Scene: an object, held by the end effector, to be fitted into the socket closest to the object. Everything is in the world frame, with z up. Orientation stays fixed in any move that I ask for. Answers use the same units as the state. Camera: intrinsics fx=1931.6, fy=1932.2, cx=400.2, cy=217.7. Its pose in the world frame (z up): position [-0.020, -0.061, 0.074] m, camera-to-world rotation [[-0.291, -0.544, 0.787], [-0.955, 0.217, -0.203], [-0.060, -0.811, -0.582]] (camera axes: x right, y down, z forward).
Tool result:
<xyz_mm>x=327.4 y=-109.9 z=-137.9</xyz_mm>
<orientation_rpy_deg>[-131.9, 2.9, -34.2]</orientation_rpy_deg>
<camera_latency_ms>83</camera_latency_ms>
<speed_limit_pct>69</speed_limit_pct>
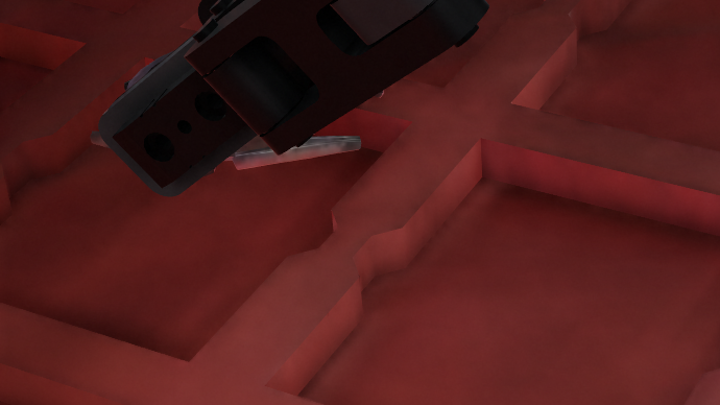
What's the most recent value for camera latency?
83 ms
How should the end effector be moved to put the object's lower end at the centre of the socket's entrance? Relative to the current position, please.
x=1.2 y=18.1 z=-13.8
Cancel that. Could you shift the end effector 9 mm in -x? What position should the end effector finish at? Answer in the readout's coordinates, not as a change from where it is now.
x=318.4 y=-109.9 z=-137.9
